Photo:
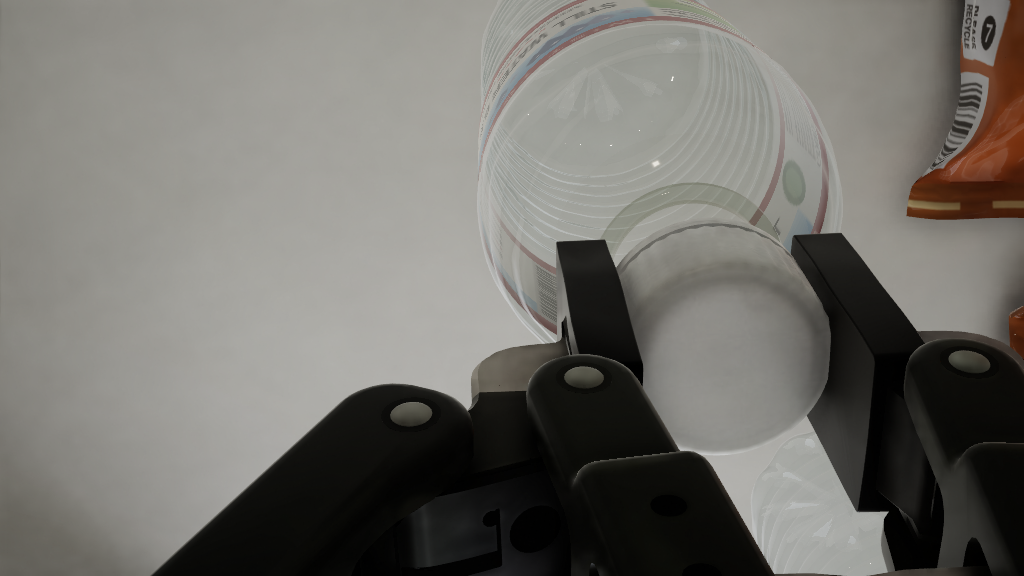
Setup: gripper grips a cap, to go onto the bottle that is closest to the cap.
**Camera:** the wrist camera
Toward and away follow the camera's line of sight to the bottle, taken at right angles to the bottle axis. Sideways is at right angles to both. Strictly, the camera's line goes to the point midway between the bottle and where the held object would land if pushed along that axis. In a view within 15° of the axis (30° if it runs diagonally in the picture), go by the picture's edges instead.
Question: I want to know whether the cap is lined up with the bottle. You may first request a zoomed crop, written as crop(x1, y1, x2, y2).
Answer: crop(430, 20, 890, 480)
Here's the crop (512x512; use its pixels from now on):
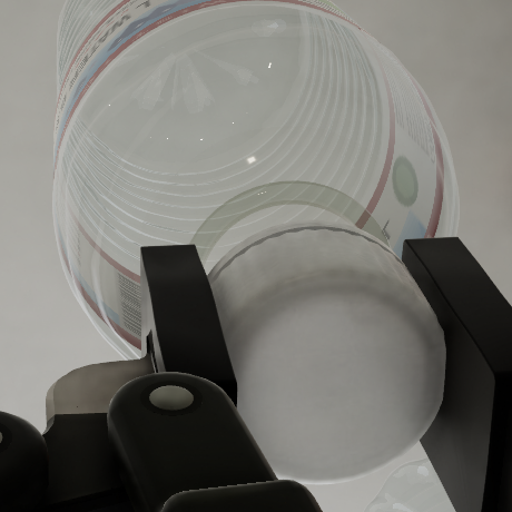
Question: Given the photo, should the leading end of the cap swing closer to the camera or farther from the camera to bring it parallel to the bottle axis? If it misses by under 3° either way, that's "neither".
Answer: neither
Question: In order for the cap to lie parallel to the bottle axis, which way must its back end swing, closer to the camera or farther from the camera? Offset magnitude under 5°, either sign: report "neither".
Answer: neither
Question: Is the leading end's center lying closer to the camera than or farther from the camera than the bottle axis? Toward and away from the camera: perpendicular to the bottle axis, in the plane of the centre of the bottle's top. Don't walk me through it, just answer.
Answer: closer
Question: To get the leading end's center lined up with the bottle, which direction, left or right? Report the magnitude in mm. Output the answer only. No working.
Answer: right, 0.1 mm
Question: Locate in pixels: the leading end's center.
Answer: (305, 328)
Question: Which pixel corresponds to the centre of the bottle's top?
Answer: (288, 288)
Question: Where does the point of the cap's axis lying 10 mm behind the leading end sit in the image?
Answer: (320, 363)
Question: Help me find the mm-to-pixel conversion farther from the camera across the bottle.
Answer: 6.8
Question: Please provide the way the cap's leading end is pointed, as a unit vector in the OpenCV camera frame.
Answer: [-0.03, -0.38, 0.92]
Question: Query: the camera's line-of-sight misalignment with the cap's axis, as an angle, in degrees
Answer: 26°
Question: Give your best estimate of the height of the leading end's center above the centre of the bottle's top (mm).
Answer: 18.1 mm
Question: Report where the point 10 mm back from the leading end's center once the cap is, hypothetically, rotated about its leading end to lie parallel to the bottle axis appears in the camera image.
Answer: (319, 362)
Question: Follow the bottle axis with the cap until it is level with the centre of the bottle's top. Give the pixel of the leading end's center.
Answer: (282, 277)
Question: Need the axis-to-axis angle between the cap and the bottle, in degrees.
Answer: 1°
